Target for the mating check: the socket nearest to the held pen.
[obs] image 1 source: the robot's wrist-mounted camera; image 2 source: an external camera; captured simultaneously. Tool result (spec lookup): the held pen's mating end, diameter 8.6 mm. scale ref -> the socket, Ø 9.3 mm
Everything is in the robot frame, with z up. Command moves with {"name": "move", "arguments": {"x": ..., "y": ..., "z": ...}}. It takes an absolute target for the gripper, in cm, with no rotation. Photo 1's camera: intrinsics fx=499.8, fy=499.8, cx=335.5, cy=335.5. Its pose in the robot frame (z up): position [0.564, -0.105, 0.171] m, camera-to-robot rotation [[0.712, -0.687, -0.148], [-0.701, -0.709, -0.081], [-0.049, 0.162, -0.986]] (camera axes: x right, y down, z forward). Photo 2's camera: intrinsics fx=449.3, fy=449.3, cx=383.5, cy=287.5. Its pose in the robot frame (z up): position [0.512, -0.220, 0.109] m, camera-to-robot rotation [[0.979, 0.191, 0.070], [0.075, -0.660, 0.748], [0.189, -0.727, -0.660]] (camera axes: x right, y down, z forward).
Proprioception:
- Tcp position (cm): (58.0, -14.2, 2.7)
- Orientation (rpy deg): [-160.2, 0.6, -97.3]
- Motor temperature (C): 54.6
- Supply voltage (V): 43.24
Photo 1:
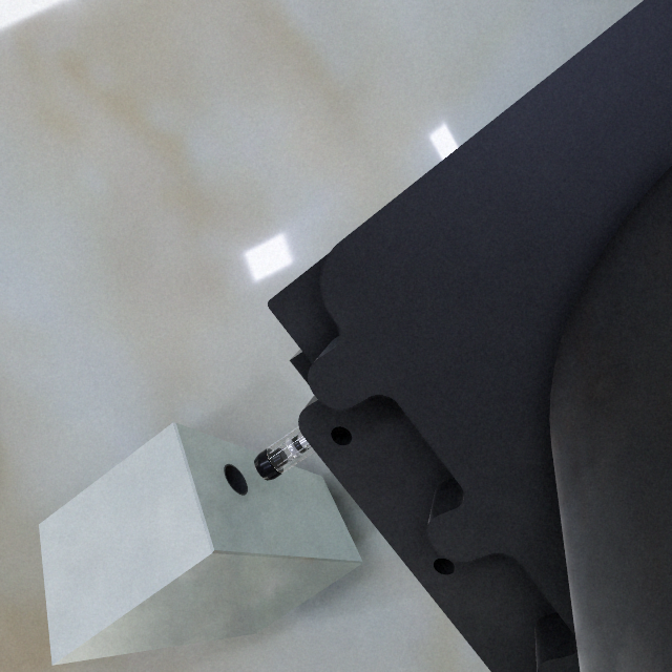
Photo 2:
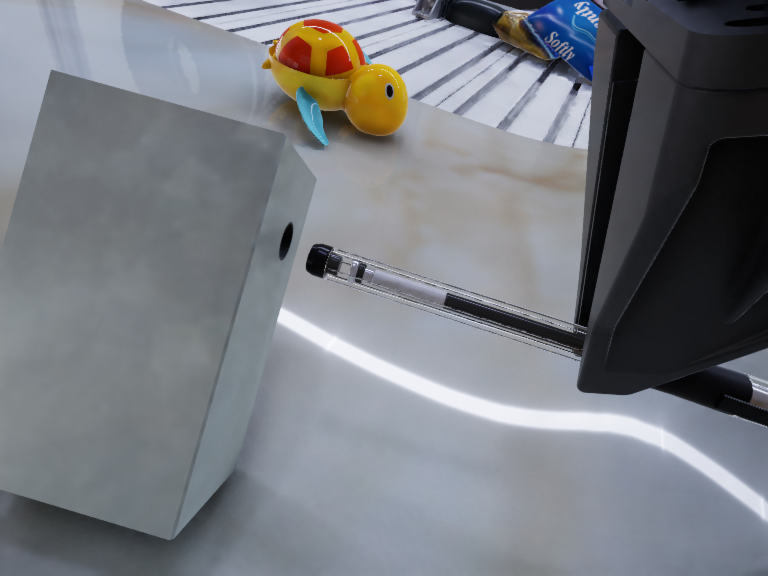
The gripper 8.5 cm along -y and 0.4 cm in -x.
{"name": "move", "arguments": {"x": 57.6, "y": -22.7, "z": 2.7}}
